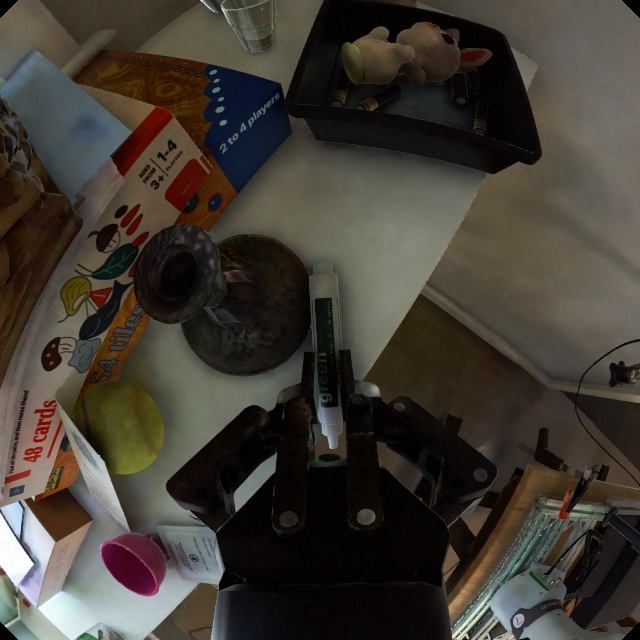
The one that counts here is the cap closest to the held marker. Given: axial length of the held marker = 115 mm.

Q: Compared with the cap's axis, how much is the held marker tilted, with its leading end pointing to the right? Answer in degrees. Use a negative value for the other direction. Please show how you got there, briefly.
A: Leading end at (333, 450)
50 mm back along its center line: (329, 373)
If it were straight, that would be at (334, 372)
The difference has a component of 5.7 px to the left
At about 1.66 px/mm, that's 5.7 / 1.66 = 3.4 mm
Its rear end leans asin(3.4 / 50) = 4° that way, so its leading end points to the right
Final answer: +4
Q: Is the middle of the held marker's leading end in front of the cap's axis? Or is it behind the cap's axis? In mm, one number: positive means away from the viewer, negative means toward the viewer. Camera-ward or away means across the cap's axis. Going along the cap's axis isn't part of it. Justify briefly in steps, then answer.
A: Leading end at (333, 450), cap at (329, 457)
Gap along the axis ≈ 3.9 mm
Pushed straight in, it lands at (333, 456)
Its miss has a component of 1.5 px away from the viewer
Scale that way ≈ 0.56 px/mm
Offset = 1.5 / 0.56 = 2.7 mm
Final answer: +2.7
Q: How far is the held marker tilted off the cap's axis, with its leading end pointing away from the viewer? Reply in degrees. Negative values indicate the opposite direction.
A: +4
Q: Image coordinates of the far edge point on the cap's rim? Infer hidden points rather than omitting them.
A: (329, 453)
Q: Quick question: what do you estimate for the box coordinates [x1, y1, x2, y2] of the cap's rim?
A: [318, 453, 339, 461]
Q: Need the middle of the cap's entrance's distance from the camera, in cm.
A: 19.4 cm
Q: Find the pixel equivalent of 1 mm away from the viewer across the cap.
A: 0.6
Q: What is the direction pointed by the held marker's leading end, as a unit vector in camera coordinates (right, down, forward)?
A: [0.06, 1.00, -0.02]
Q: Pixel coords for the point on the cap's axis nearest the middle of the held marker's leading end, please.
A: (329, 451)
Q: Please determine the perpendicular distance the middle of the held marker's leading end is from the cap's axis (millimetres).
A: 3.6 mm
